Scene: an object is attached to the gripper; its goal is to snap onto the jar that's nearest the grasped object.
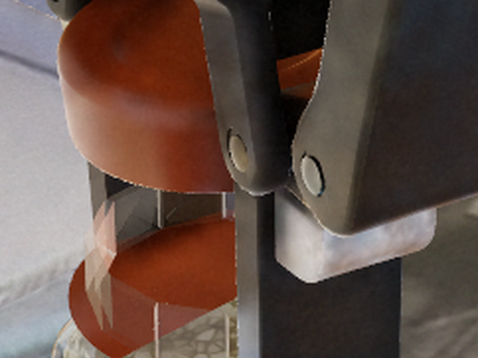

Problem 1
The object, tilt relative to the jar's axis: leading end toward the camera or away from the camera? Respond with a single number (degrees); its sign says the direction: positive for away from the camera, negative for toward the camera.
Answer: -0.7

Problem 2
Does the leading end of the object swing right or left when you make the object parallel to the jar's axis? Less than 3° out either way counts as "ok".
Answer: Left

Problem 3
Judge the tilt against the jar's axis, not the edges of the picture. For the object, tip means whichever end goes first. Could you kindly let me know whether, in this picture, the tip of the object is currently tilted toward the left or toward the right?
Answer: The tip is tilted toward the right.

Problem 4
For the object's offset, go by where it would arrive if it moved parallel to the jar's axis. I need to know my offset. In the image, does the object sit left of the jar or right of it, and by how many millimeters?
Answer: Right of it, 1 mm

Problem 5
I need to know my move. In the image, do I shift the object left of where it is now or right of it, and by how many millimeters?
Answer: Left of it, 1 mm

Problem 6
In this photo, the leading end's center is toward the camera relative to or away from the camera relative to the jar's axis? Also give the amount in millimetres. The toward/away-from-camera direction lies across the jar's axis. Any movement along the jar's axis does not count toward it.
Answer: Away, 2 mm

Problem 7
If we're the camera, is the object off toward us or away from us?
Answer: away from us
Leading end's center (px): (234, 107)
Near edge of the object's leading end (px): (234, 195)
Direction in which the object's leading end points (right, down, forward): [0.04, 0.83, 0.56]
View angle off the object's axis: 60.5°
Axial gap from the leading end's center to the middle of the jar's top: 20 mm
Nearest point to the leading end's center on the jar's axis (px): (224, 114)
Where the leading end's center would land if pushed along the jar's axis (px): (234, 229)
